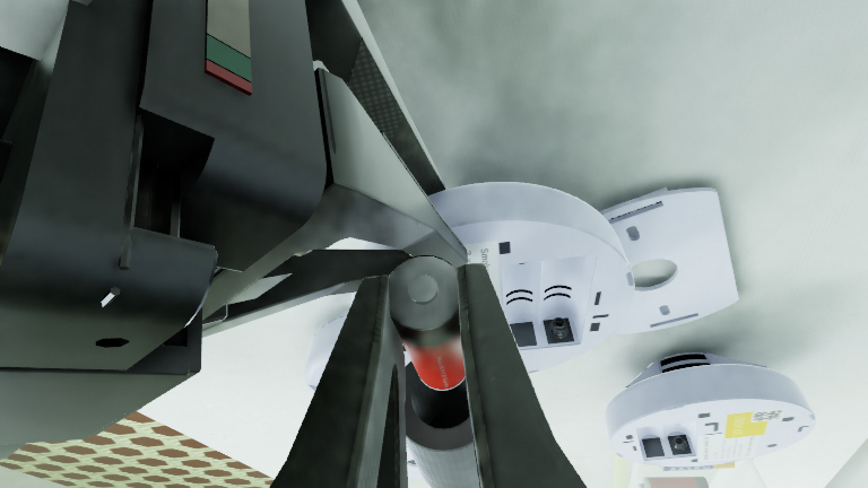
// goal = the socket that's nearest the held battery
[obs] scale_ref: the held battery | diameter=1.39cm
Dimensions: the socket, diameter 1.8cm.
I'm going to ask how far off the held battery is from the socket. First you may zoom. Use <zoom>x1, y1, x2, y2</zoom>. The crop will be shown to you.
<zoom>320, 180, 580, 440</zoom>
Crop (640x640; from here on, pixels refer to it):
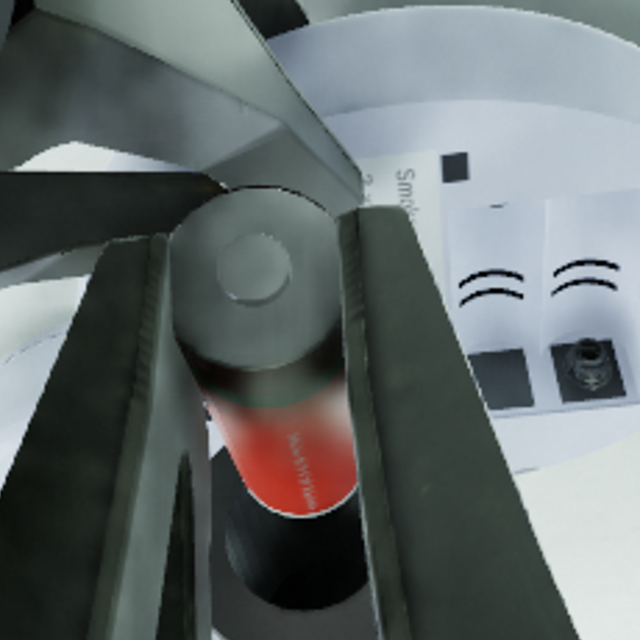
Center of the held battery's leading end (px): (302, 451)
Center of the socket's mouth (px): (306, 528)
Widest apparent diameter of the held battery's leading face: 130 px
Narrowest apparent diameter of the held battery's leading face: 128 px
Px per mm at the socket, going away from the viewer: 8.6
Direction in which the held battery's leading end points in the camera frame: [0.08, 0.48, 0.87]
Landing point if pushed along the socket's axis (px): (310, 487)
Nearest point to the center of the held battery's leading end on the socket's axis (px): (297, 493)

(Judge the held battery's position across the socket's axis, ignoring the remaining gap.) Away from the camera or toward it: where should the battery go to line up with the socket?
Toward it

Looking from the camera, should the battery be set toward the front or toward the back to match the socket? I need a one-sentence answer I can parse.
It should be set toward the front.

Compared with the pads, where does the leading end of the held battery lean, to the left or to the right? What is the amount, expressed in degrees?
0°

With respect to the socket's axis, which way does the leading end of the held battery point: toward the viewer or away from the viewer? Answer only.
Away

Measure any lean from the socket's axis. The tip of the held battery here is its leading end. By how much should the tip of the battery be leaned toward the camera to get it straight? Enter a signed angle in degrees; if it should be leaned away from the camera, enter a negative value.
14°

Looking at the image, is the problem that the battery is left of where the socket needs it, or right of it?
It's right of it.

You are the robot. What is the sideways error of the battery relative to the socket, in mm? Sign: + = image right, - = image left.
+1.6 mm
